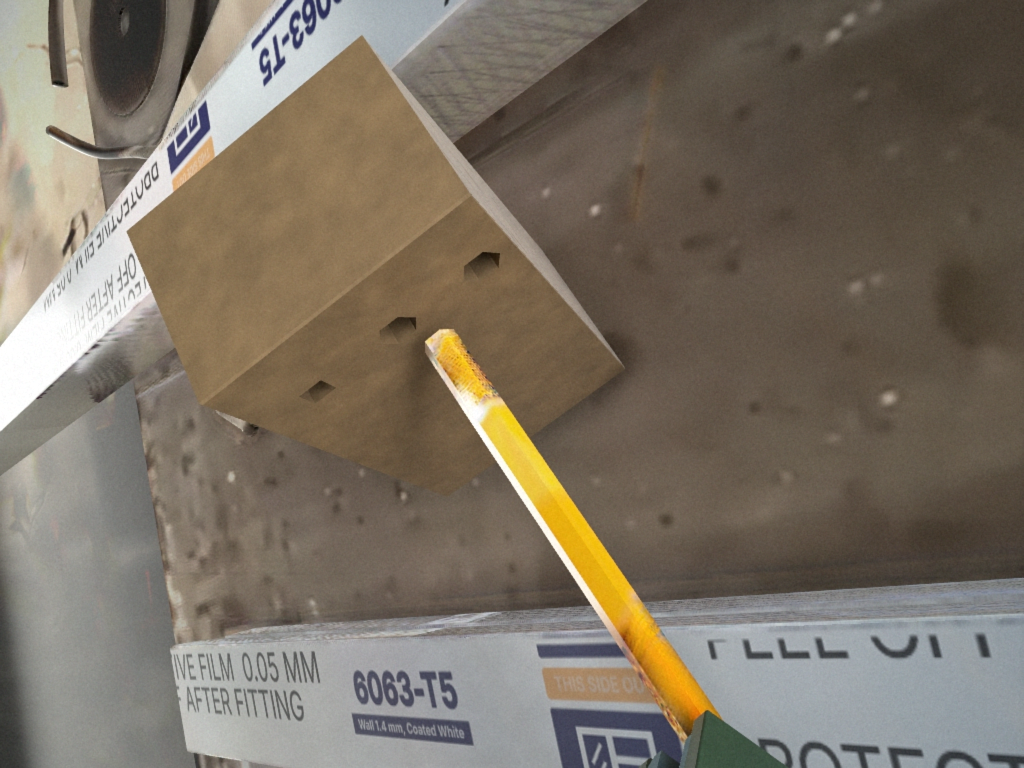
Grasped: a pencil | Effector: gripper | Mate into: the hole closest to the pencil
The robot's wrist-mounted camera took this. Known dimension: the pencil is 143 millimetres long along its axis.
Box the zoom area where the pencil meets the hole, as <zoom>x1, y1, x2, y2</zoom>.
<zoom>310, 240, 540, 470</zoom>
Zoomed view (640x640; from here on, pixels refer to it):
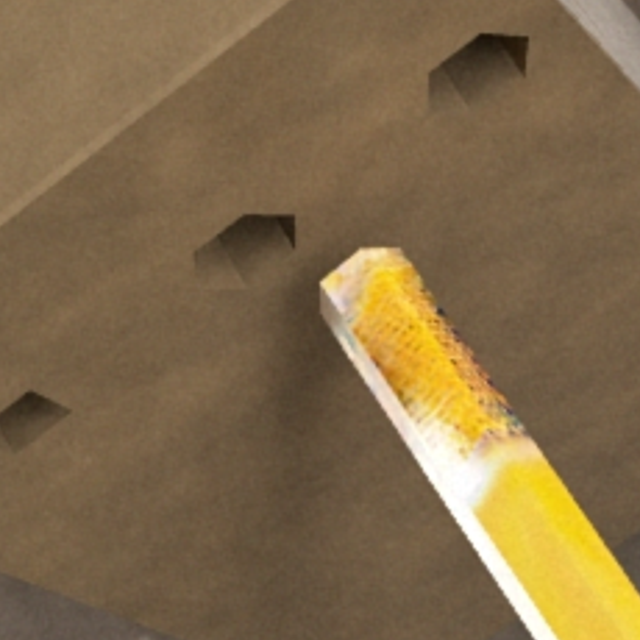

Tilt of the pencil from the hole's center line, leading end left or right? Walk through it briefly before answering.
Leading end at x=360, y=280
30 mm back along its center line: x=556, y=572
If it were straight, that would be at x=541, y=584
The difference has a component of 18.7 px right
At about 13.65 px/mm, that's 18.7 / 13.65 = 1.4 mm
Its back end leans asin(1.4 / 30) = 3° that way, so its leading end points left
=> Left

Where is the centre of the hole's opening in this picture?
x=245, y=252

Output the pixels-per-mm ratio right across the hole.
12.6

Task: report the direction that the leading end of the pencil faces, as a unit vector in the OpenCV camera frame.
[-0.51, -0.73, 0.44]

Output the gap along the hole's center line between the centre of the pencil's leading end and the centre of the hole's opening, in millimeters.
7.1 mm

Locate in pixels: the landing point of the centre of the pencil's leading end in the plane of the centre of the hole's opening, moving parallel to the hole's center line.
x=320, y=214
